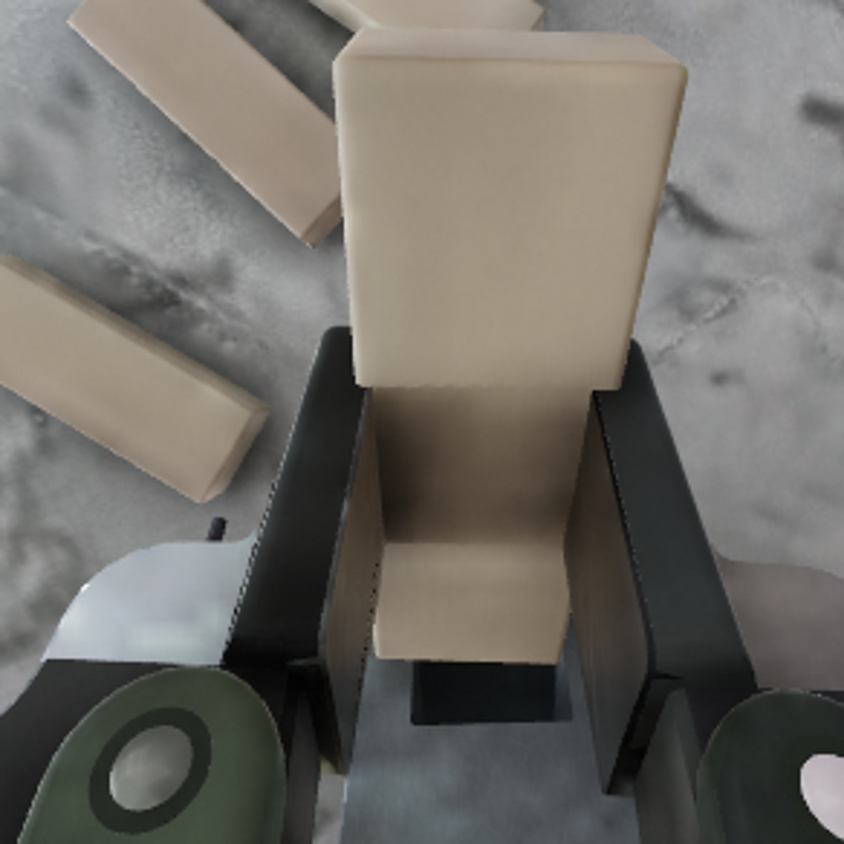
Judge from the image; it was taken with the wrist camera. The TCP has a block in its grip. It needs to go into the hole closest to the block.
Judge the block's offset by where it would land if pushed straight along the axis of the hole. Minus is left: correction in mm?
3.1 mm
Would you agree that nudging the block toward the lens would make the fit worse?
Yes
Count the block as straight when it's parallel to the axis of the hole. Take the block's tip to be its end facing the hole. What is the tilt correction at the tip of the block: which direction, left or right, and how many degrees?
Right, 4°
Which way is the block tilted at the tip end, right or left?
Left
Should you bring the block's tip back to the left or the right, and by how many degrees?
The right, 4°
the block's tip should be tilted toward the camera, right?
yes
